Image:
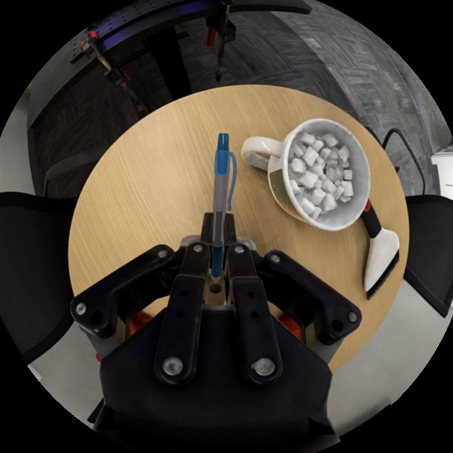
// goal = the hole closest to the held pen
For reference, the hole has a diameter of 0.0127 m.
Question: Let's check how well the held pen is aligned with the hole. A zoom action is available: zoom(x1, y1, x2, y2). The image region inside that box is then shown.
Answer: zoom(160, 230, 260, 330)
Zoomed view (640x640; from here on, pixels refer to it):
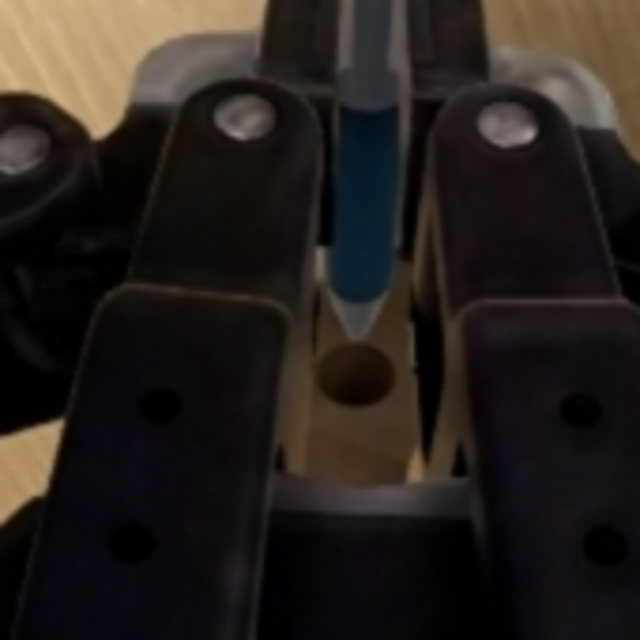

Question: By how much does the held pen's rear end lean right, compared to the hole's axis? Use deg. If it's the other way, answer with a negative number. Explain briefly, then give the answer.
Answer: Leading end at x=356, y=337
50 mm back along its center line: x=368, y=103
If it were straight, that would be at x=370, y=103
The difference has a component of 2.0 px left
At about 7.64 px/mm, that's 2.0 / 7.64 = 0.3 mm
Its rear end leans asin(0.3 / 50) = 0° that way
Final answer: 0

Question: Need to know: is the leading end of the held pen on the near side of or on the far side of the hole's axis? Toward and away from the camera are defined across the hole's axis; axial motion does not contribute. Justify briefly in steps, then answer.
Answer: Leading end at x=356, y=337, hole at x=355, y=374
Gap along the axis ≈ 1.0 mm
Pushed straight in, it lands at x=355, y=341
Its miss has a component of 33.4 px to the far side
Scale that way ≈ 4.94 px/mm
Offset = 33.4 / 4.94 = 6.8 mm
Final answer: far side
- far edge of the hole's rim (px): x=357, y=343
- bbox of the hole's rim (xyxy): [315, 343, 395, 407]
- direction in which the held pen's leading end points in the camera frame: [-0.08, 0.83, 0.55]
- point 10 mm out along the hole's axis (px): x=357, y=336
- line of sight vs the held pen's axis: 37°
